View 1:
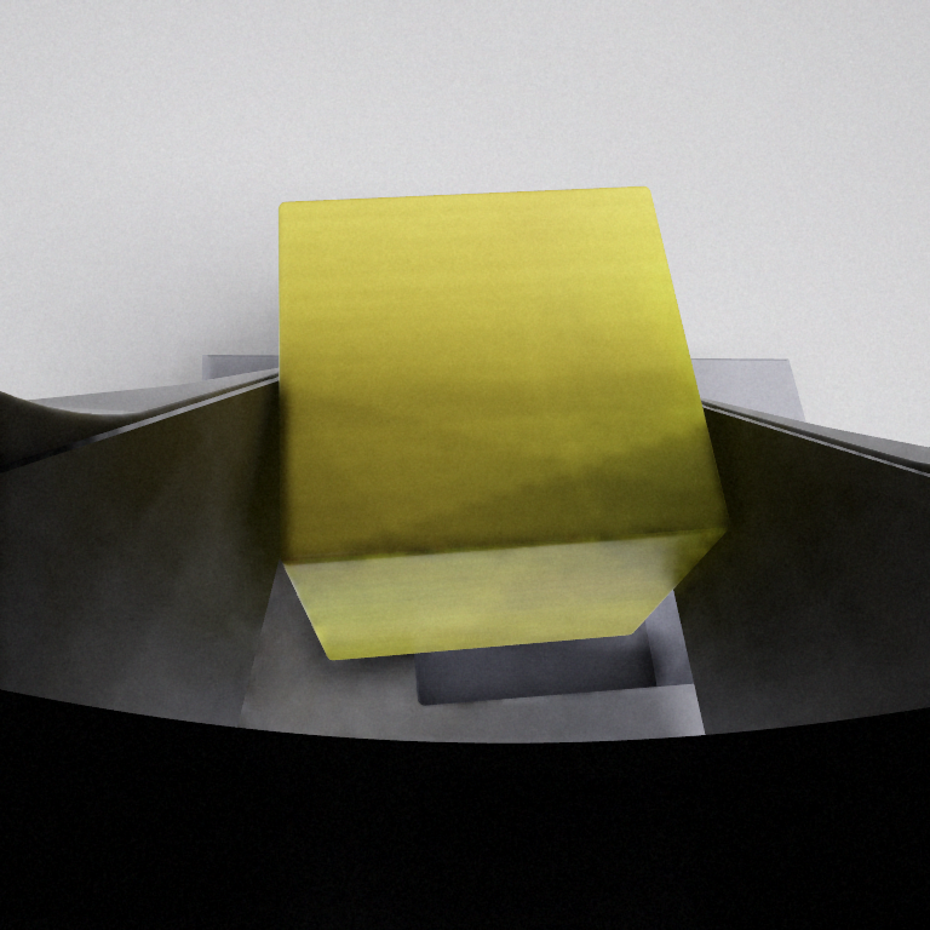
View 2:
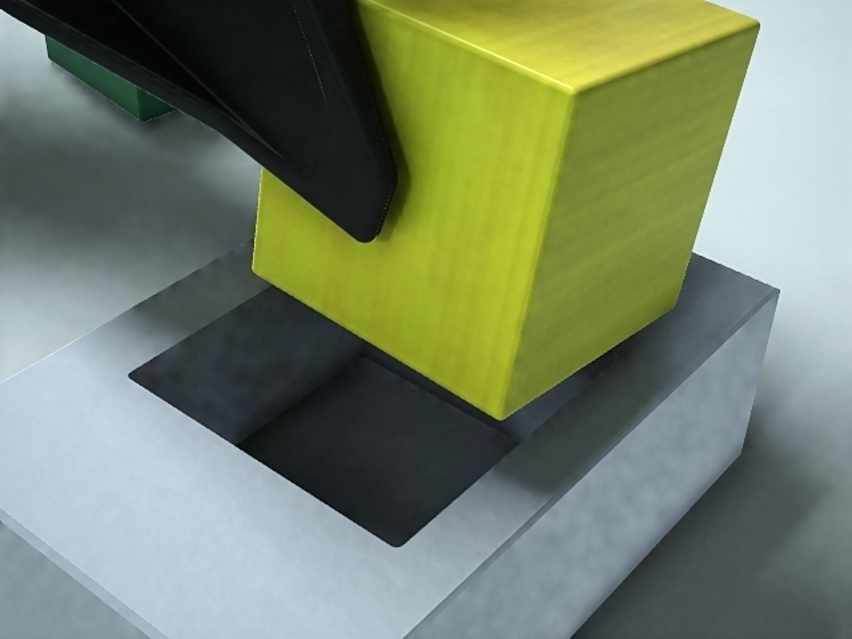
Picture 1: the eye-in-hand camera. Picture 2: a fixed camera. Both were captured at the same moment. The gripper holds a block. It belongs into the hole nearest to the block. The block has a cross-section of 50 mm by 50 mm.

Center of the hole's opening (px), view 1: [555, 538]
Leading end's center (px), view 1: [468, 505]
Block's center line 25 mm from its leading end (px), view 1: [475, 441]
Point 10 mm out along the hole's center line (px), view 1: [571, 521]
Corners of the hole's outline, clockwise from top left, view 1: [394, 404], [666, 403], [725, 681], [418, 706]
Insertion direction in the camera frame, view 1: [-0.19, 0.39, 0.90]
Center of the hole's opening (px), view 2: [377, 365]
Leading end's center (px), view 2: [468, 291]
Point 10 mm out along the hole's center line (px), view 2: [377, 315]
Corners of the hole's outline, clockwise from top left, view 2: [124, 375], [362, 229], [620, 355], [397, 550]
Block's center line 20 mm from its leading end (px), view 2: [491, 180]
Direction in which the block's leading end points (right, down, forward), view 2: [-0.15, 0.84, 0.53]
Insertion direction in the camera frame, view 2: [-0.03, 0.80, 0.60]
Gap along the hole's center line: 7 mm
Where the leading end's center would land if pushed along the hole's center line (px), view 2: [466, 326]
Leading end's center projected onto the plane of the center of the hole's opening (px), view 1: [460, 519]
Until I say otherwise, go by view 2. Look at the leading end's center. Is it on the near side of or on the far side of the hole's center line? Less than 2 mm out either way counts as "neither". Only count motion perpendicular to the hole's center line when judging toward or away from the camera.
Far side
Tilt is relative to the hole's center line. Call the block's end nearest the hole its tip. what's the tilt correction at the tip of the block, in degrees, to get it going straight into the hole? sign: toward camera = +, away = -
-5.0°
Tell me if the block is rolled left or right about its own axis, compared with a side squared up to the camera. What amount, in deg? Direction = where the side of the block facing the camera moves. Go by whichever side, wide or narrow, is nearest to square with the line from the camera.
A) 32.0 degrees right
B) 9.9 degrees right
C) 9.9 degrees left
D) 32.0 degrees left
D
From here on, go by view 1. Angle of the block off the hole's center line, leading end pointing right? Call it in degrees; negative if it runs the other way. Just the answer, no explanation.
8.4
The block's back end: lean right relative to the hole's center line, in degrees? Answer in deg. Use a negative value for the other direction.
-8.4
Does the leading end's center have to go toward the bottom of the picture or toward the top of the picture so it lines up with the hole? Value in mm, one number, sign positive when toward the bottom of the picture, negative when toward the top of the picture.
3
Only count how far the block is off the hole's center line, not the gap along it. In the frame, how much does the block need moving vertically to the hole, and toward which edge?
3 mm, toward the bottom edge
